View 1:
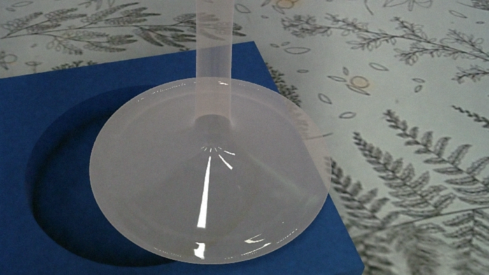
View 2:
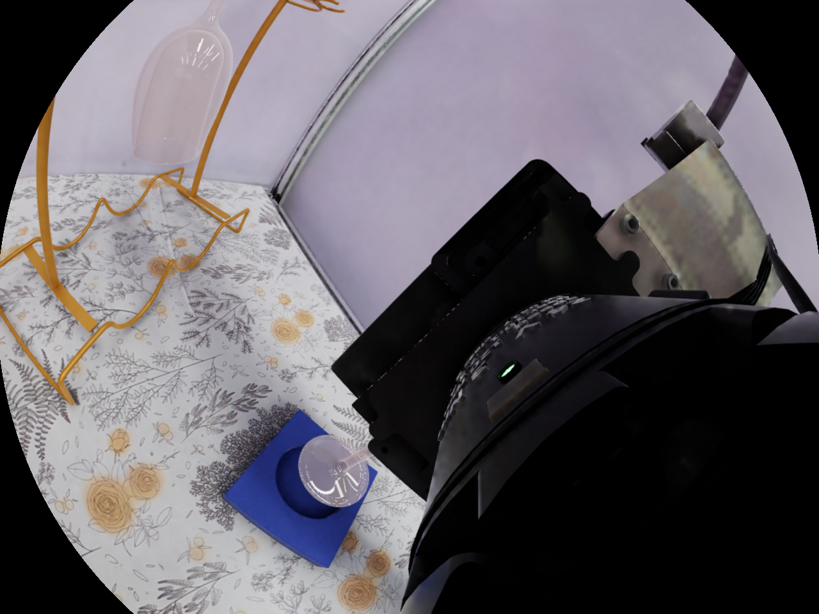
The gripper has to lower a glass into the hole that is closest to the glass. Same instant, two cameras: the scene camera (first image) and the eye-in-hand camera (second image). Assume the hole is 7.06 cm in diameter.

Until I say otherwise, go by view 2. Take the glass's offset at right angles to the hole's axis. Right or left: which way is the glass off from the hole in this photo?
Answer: It's off to the right.

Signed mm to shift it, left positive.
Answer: 15 mm

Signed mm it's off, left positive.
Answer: -15 mm

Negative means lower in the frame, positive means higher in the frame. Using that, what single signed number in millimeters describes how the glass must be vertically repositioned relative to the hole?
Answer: -14 mm

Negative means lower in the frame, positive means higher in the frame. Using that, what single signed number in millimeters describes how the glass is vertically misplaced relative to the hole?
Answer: +14 mm

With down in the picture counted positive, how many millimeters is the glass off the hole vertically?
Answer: -14 mm
